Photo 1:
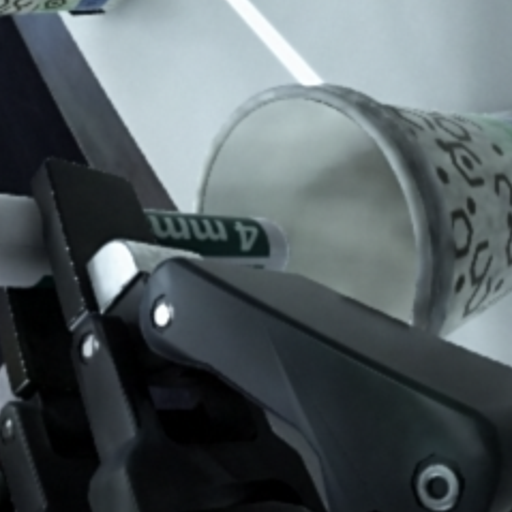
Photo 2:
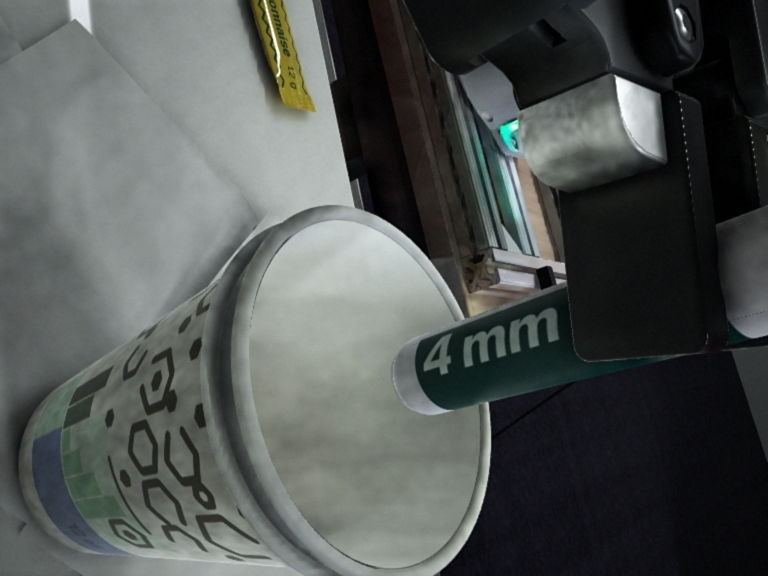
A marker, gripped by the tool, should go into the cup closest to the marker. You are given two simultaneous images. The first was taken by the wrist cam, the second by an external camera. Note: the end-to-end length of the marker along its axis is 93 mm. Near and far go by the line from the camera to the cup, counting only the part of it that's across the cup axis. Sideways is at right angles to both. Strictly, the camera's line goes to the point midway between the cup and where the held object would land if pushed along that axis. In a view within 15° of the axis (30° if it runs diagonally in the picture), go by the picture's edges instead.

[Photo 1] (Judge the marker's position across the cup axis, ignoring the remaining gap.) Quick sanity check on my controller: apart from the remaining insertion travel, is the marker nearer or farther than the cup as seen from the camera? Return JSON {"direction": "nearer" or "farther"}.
{"direction": "farther"}

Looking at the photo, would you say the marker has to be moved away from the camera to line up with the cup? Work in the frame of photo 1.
No

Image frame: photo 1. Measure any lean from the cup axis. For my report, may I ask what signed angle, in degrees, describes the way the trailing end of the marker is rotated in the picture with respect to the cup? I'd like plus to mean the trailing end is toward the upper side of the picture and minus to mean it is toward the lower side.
+7.5°

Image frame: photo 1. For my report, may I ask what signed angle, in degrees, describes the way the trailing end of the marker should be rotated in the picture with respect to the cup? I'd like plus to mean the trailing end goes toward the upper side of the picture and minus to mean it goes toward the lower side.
-7.5°

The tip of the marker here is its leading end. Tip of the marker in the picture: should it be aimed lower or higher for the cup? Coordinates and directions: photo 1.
higher

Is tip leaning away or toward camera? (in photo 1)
away

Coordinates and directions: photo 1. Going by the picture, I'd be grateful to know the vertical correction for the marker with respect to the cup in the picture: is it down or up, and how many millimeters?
Down, 0.6 mm

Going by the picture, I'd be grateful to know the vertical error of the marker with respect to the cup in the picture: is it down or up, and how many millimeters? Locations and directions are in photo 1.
Up, 0.6 mm
